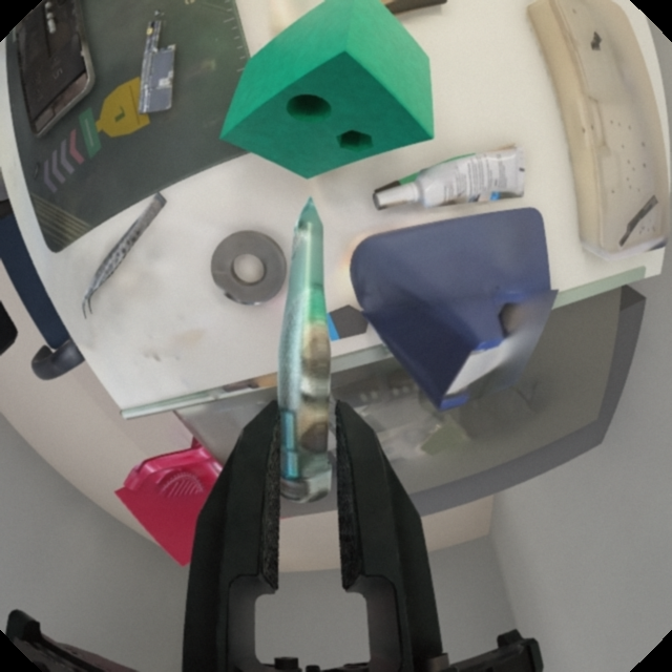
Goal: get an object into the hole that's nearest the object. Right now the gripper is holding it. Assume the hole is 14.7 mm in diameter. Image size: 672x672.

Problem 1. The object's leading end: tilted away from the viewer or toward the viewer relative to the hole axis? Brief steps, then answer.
Leading end at (310, 195)
50 mm back along its center line: (303, 370)
If it were straight, that would be at (289, 373)
The difference has a component of 2.7 px away from the viewer
At about 0.53 px/mm, that's 2.7 / 0.53 = 5.1 mm
Its tail end leans asin(5.1 / 50) = 6° that way, so its leading end points toward the viewer
Answer: Toward
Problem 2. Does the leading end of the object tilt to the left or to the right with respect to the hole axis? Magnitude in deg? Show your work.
Leading end at (310, 195)
50 mm back along its center line: (303, 370)
If it were straight, that would be at (289, 373)
The difference has a component of 15.2 px to the right
At about 3.63 px/mm, that's 15.2 / 3.63 = 4.2 mm
Its tail end leans asin(4.2 / 50) = 5° that way, so its leading end points to the left
Answer: Left, 5 deg
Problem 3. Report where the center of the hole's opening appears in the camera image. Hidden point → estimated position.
(308, 109)
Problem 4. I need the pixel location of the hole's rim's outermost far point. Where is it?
(306, 122)
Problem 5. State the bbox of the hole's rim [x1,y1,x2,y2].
[286, 94, 331, 122]
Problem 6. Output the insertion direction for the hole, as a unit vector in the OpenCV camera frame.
[0.10, -0.99, -0.01]
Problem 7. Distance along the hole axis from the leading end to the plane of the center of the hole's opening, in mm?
32.8 mm
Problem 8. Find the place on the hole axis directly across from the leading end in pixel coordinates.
(293, 193)
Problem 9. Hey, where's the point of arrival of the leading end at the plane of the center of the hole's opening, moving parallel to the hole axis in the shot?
(324, 110)
